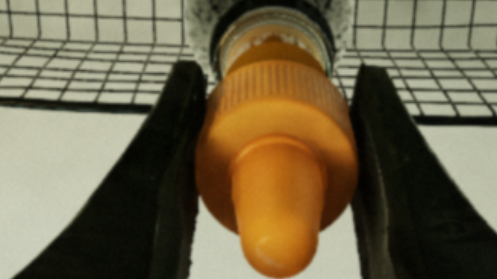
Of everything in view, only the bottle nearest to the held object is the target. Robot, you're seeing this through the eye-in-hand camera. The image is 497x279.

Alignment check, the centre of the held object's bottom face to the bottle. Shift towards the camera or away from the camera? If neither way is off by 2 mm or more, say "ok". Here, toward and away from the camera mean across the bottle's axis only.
ok
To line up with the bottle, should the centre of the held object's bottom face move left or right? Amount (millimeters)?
right, 0.9 mm
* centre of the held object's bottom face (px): [275, 132]
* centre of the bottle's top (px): [275, 92]
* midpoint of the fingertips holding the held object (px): [276, 95]
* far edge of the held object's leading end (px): [281, 200]
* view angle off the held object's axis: 24°
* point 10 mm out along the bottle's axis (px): [277, 108]
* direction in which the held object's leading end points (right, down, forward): [0.01, -0.38, 0.93]
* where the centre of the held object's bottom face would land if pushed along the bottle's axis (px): [271, 86]
